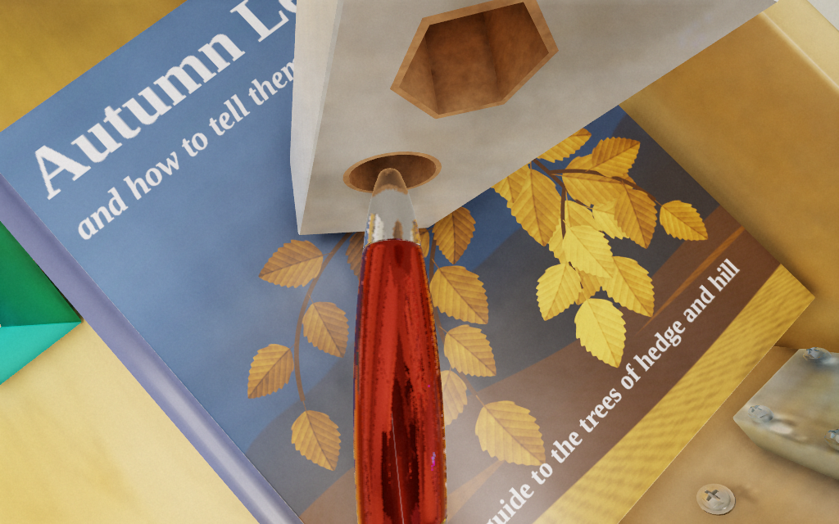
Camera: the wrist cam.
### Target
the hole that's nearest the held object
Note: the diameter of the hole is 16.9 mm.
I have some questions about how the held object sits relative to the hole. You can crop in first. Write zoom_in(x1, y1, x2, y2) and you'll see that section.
zoom_in(220, 60, 490, 330)
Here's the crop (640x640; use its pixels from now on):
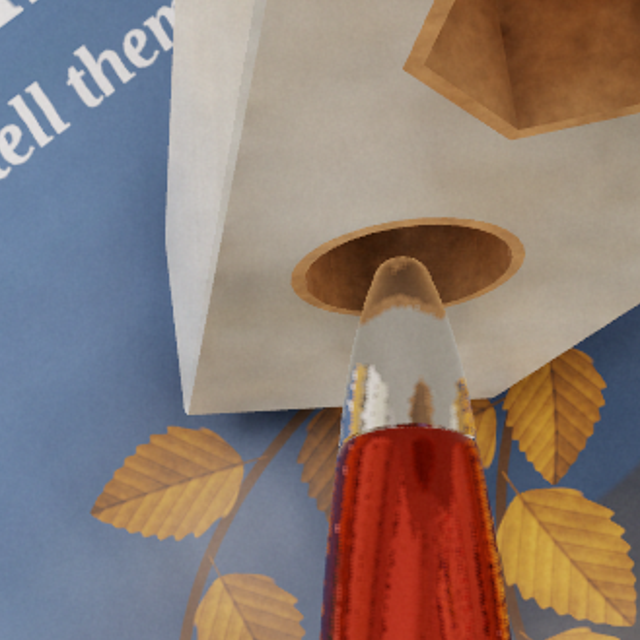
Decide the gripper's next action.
Tilt the held object's rear end 5.6° to the right and 10.6° away from the viewer, pivoting on its leading end. Shift the held object 3 mm away from the viewer. Then guide it straight in.
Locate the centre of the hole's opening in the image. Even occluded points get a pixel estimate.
(409, 274)
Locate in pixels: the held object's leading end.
(402, 268)
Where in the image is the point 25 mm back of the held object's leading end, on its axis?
(414, 587)
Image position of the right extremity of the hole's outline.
(512, 259)
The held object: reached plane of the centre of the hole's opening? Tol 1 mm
yes
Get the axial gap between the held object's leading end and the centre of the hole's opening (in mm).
1 mm
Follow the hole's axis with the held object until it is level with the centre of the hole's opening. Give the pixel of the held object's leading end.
(400, 261)
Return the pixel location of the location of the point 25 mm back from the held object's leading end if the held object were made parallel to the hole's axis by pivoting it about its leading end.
(450, 588)
